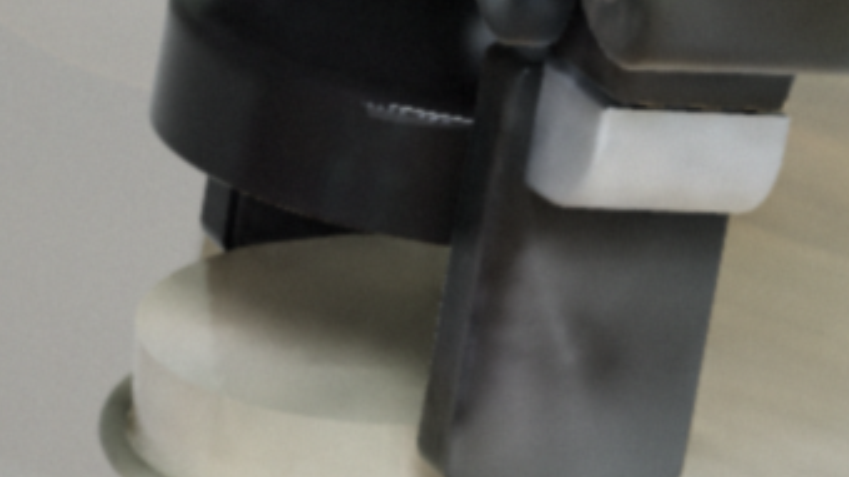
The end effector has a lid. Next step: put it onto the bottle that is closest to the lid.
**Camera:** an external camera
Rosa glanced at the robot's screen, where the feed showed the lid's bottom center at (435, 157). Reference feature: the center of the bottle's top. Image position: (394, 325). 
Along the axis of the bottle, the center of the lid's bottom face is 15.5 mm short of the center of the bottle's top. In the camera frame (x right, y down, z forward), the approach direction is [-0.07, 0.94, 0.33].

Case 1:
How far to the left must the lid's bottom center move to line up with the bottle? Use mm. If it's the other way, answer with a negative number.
3
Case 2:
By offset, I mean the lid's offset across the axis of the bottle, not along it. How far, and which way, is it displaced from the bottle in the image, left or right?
3 mm right
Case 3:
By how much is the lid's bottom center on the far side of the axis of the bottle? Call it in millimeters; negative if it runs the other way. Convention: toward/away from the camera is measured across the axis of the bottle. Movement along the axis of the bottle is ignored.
0
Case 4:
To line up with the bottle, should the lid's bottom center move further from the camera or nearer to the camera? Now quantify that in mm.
0 mm
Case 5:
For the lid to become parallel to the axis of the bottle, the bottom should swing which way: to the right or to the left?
right
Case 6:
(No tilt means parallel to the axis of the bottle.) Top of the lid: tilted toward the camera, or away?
Away
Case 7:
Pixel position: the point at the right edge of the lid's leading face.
(719, 203)
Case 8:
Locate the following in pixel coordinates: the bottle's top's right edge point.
(654, 335)
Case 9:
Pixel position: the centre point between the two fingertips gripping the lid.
(418, 384)
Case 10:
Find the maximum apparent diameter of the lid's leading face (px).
580
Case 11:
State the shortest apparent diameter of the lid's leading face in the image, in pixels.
166
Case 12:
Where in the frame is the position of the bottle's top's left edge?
(133, 315)
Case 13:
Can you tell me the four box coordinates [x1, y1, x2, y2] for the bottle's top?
[135, 234, 648, 425]
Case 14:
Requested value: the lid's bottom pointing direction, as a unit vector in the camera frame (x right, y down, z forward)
[-0.19, 0.95, 0.26]
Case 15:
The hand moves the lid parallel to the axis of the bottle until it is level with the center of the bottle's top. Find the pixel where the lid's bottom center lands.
(427, 324)
